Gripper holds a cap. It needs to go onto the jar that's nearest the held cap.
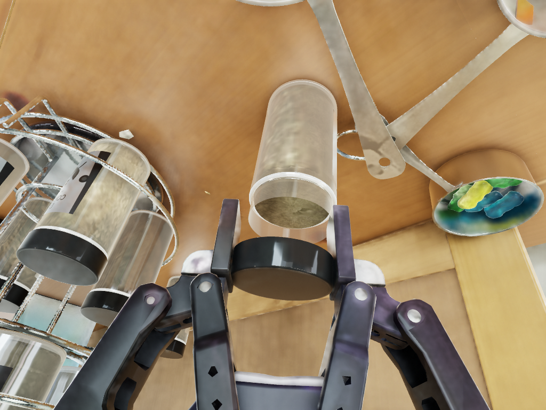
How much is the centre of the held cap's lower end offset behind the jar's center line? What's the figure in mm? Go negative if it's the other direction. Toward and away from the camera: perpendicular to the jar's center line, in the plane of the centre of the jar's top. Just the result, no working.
2.0

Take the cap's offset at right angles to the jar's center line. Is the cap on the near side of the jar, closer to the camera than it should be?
No

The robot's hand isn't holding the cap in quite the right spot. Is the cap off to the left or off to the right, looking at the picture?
It's off to the left.

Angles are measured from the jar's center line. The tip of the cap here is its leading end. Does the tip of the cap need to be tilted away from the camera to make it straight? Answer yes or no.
yes

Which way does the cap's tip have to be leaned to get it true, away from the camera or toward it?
Away

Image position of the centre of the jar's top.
(291, 207)

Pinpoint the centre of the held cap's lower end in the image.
(282, 258)

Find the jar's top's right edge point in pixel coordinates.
(330, 211)

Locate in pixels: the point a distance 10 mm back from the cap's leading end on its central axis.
(280, 280)

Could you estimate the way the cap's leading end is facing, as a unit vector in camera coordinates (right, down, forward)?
[0.11, -0.85, 0.51]

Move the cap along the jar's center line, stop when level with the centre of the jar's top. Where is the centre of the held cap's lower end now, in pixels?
(288, 209)

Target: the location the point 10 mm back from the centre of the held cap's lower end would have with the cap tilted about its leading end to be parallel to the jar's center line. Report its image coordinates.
(280, 279)
